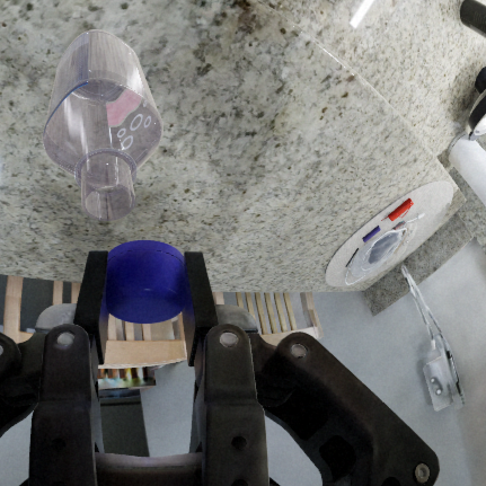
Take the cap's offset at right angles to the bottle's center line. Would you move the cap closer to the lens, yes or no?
No

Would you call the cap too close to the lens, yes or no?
Yes

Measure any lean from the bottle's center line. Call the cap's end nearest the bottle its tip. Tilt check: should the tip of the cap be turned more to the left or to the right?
left

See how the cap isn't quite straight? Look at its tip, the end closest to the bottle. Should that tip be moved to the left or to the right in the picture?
Left

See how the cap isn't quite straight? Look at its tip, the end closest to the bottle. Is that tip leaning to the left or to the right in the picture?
Right

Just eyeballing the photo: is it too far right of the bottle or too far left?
It's too far right.
